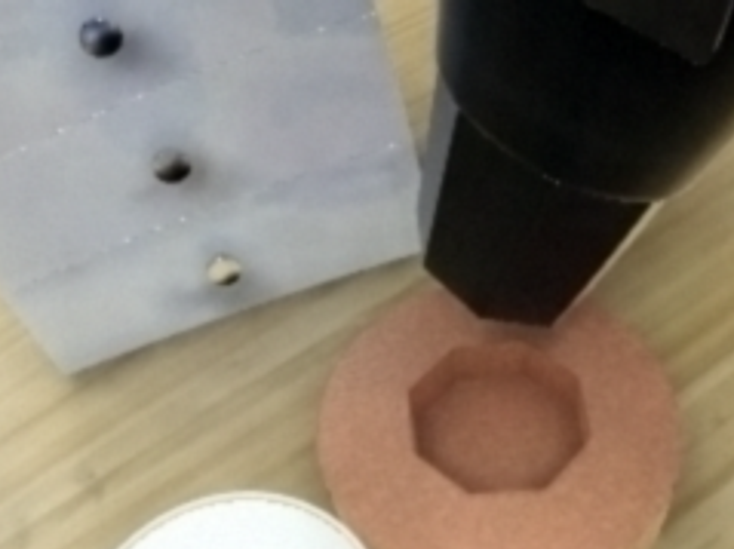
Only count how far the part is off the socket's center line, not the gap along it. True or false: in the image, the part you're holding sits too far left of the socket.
False
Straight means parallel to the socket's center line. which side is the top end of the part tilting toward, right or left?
right
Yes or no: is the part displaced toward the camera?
No
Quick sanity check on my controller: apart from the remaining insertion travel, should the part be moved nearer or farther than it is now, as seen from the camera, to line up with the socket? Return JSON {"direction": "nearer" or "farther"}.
{"direction": "nearer"}
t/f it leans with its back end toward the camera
true
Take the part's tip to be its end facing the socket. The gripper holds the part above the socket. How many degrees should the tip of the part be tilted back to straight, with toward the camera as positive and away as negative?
+11°
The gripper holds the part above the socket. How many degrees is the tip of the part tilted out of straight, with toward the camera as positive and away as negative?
-11°
